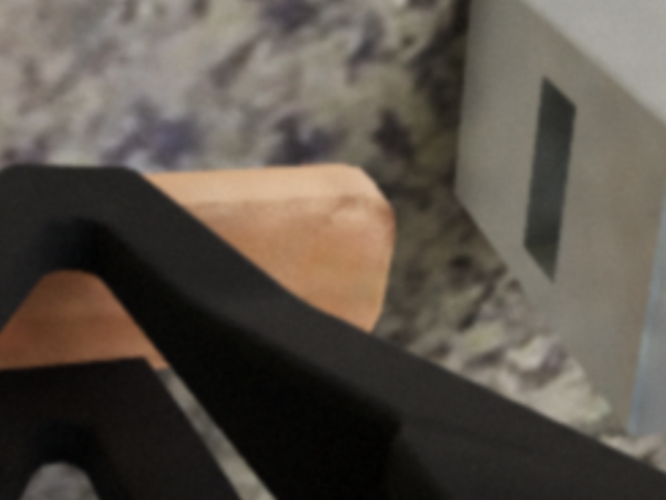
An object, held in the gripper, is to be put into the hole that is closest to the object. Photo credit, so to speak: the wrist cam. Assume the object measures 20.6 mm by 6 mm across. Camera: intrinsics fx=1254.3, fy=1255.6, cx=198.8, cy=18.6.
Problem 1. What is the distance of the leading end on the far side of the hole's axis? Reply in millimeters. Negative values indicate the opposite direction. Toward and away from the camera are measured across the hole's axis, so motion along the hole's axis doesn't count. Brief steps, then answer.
Leading end at (378,255), hole at (548,180)
Gap along the axis ≈ 22.5 mm
Pushed straight in, it lands at (567,237)
Its miss has a component of 11.4 px to the near side
Scale that way ≈ 3.68 px/mm
Offset = 11.4 / 3.68 = 3.1 mm
Answer: -3.1
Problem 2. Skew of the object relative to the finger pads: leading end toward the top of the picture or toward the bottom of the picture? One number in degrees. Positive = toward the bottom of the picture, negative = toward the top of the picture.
0
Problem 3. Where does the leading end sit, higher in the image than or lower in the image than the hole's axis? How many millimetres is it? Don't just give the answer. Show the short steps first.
Leading end at (378,255), hole at (548,180)
Gap along the axis ≈ 22.5 mm
Pushed straight in, it lands at (567,237)
Its miss has a component of 59.0 px toward the bottom of the picture
Scale that way ≈ 8.77 px/mm
Offset = 59.0 / 8.77 = 6.7 mm
Answer: Lower, 6.7 mm
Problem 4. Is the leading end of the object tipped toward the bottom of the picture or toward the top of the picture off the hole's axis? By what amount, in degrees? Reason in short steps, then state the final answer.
Leading end at (378,255)
30 mm back along its center line: (113,275)
If it were straight, that would be at (109,281)
The difference has a component of 6.7 px toward the top of the picture
At about 9.6 px/mm, that's 6.7 / 9.6 = 0.7 mm
Its rear end leans asin(0.7 / 30) = 1° that way, so its leading end points toward the bottom of the picture
Answer: Down, 1°
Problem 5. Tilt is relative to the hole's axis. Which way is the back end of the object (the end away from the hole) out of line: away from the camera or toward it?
Toward it
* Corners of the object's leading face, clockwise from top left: (379,175), (400,204), (376,335), (357,302)
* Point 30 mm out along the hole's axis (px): (300,202)
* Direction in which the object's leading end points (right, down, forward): [0.96, -0.02, 0.26]
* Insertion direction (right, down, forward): [0.99, -0.06, 0.16]
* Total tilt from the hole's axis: 6°
